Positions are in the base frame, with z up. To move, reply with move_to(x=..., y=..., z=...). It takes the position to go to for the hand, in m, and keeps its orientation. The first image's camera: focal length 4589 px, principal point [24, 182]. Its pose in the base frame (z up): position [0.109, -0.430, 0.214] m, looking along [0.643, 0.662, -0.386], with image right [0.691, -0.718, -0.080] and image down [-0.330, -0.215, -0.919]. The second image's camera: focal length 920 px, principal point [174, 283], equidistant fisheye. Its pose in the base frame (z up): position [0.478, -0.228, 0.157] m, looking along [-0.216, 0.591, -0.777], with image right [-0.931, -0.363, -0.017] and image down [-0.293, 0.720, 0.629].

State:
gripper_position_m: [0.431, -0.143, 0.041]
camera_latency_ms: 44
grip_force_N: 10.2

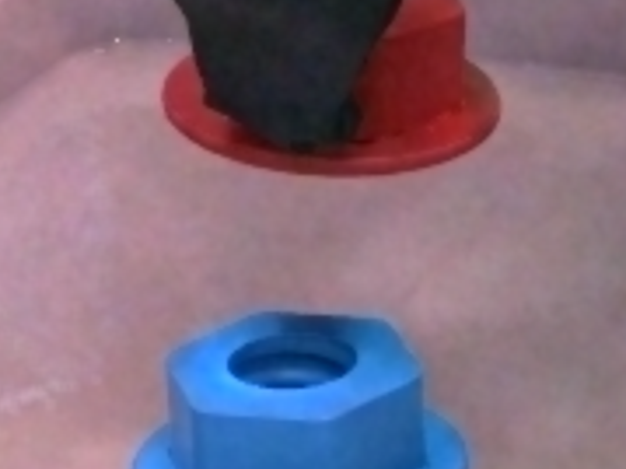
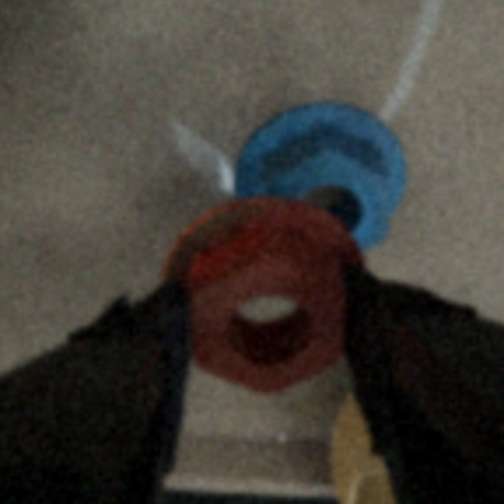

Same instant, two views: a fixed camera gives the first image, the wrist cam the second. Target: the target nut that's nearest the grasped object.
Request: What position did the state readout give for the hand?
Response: [0.431, -0.143, 0.041]
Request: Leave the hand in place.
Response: move_to(x=0.431, y=-0.143, z=0.041)
